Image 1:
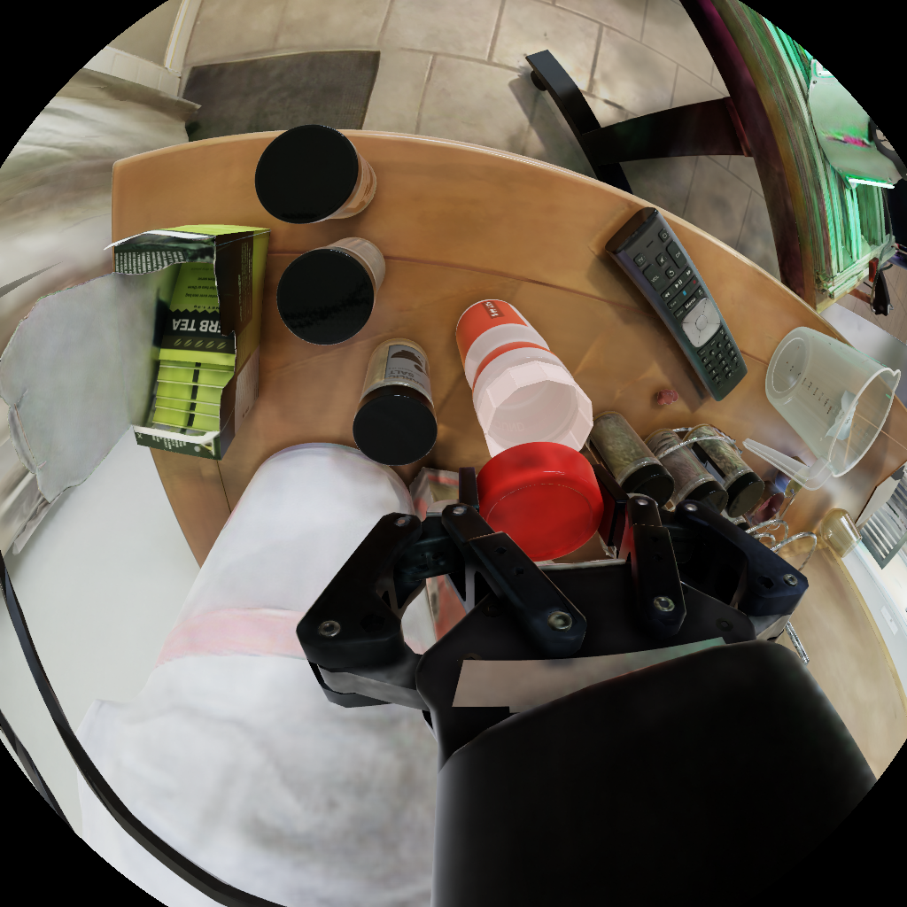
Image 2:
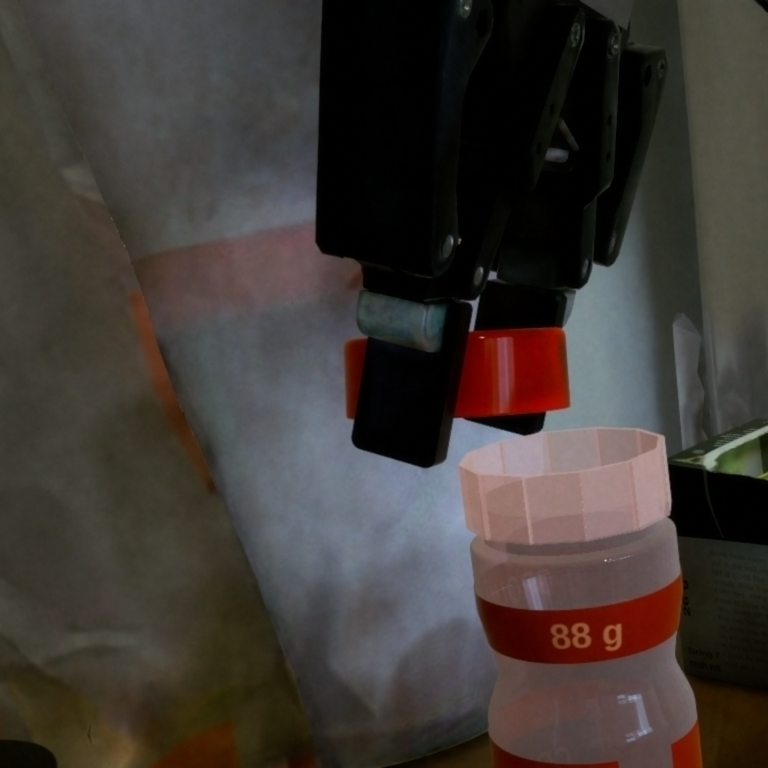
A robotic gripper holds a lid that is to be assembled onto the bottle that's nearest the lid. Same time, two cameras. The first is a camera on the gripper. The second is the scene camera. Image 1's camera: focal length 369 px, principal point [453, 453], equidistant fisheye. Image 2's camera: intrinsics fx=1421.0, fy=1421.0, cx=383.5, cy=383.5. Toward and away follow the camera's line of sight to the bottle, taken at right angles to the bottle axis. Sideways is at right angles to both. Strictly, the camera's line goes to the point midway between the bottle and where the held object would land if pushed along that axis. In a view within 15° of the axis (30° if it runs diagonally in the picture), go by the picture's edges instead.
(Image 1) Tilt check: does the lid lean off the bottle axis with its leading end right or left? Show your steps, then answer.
Leading end at [534, 491]
10 mm back along its center line: [537, 507]
If it were straight, that would be at [541, 507]
The difference has a component of 3.2 px left
At about 2.37 px/mm, that's 3.2 / 2.37 = 1.4 mm
Its rear end leans asin(1.4 / 10) = 8° that way, so its leading end points right
Final answer: right
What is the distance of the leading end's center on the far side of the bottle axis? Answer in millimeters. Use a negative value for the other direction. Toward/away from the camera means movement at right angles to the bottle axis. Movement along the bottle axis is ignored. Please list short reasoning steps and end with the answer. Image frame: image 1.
Image 1: leading end at [534, 491], bottle at [541, 429]
Image 2: leading end at [458, 412], bottle at [561, 450]
Let g be the gap along the axis, d the offset away from image 1's camera, and s the offset to the right in image 1
s ≈ -13.4 mm
In image 1 it looks 23.1 mm out along the axis: 0.62 g + 0.78 d + 0.05 s = 23.1
In image 2 it looks 11.9 mm out along the axis: 0.98 g - 0.01 d - 0.21 s = 11.9
Solving: g = 9.5 mm, d = 22.9 mm
Final answer: 22.9
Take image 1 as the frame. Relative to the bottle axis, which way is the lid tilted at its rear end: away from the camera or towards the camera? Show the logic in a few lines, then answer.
If it were straight, the lid would be seen about 47° from end-on
It's seen about 43° from end-on
Its rear end leans 47 - 43 = 4° towards the camera, so its leading end points away from the camera
Final answer: towards
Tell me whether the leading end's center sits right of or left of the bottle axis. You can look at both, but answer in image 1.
left
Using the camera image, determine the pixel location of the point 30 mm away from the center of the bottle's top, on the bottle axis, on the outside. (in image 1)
[564, 475]
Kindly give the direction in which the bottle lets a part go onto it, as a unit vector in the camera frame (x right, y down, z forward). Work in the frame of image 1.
[-0.10, -0.60, 0.79]
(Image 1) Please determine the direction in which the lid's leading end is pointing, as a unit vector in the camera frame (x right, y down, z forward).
[0.05, -0.60, 0.80]
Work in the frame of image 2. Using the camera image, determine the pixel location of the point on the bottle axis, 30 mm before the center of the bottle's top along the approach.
[545, 323]
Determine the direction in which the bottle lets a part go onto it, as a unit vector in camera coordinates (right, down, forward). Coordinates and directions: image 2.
[0.14, 0.98, 0.15]
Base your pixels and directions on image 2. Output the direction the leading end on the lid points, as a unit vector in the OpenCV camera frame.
[0.06, 1.00, 0.02]
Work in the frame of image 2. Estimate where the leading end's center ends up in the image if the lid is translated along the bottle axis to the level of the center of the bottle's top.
[463, 451]
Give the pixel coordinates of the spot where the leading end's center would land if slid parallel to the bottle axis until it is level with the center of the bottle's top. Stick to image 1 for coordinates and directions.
[529, 477]
